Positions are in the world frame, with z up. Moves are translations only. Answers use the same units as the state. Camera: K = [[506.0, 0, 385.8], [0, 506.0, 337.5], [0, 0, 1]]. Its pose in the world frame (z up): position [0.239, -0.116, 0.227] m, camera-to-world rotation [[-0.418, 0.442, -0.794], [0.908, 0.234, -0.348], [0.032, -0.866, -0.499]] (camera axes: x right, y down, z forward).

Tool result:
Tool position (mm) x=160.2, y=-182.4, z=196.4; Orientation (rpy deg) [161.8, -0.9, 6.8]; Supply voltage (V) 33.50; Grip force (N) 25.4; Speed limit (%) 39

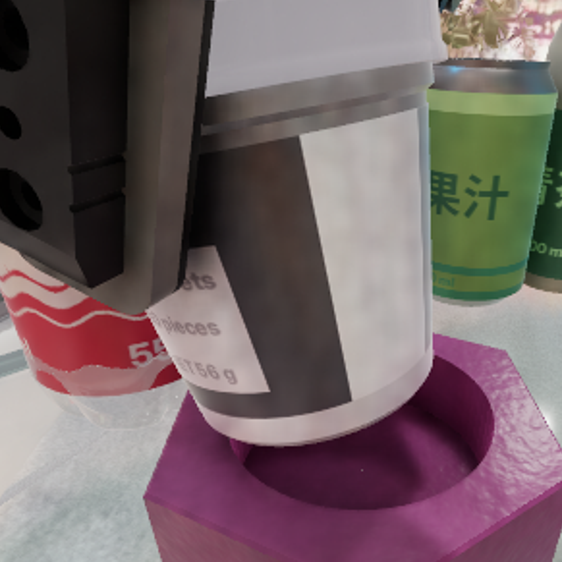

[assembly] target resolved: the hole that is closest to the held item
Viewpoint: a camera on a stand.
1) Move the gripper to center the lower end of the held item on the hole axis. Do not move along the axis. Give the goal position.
x=155.9, y=-173.6, z=196.4
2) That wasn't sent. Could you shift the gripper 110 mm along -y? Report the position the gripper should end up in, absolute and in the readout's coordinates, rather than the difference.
x=160.2, y=-292.4, z=196.4
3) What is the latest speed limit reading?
39%
